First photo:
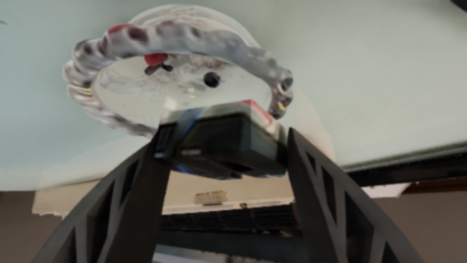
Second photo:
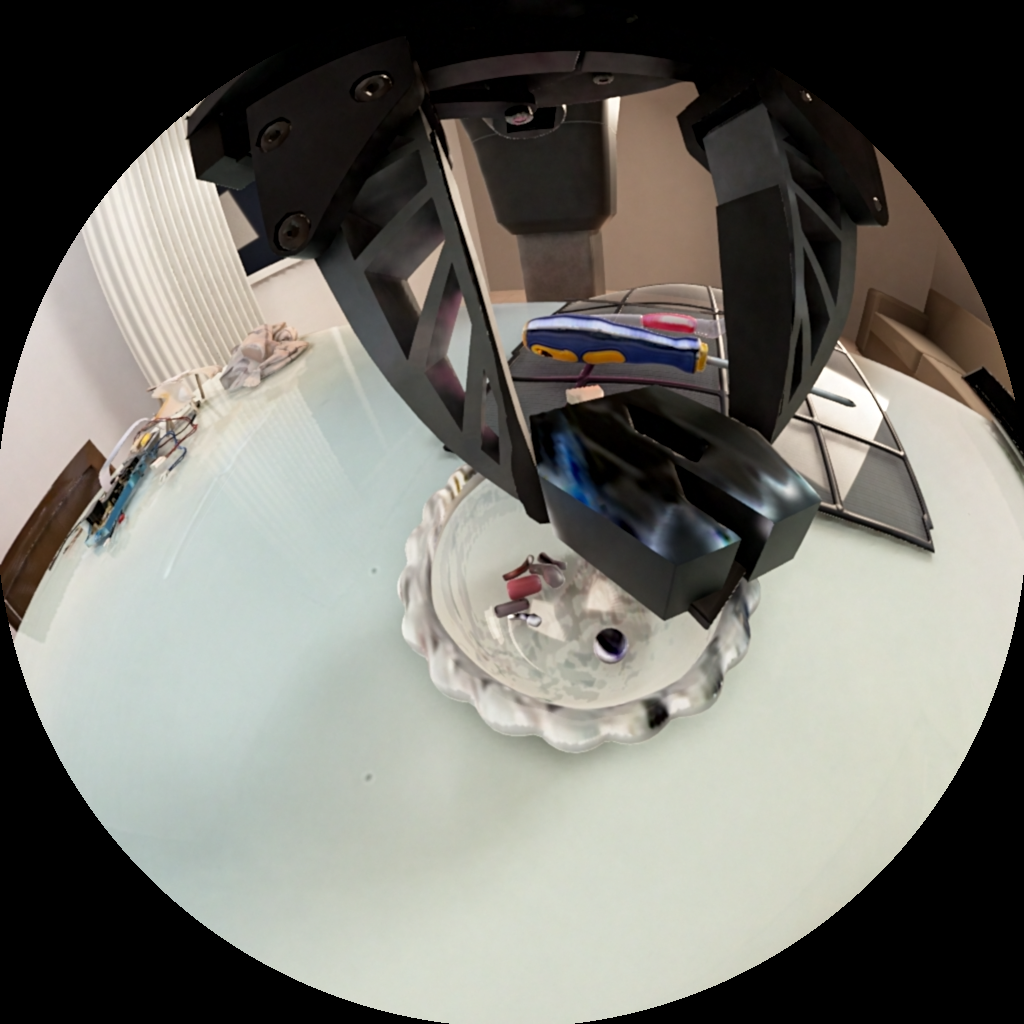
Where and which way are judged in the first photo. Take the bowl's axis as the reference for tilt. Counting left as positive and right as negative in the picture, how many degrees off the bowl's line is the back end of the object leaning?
2°

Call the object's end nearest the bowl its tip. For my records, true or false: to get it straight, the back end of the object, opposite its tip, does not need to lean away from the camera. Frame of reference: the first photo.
False

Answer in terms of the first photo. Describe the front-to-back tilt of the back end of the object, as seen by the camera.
Leaning toward the camera

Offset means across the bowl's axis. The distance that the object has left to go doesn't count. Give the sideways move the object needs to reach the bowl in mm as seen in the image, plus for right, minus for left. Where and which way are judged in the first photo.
-17.3 mm

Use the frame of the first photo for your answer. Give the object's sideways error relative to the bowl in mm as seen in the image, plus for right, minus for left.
+17.3 mm
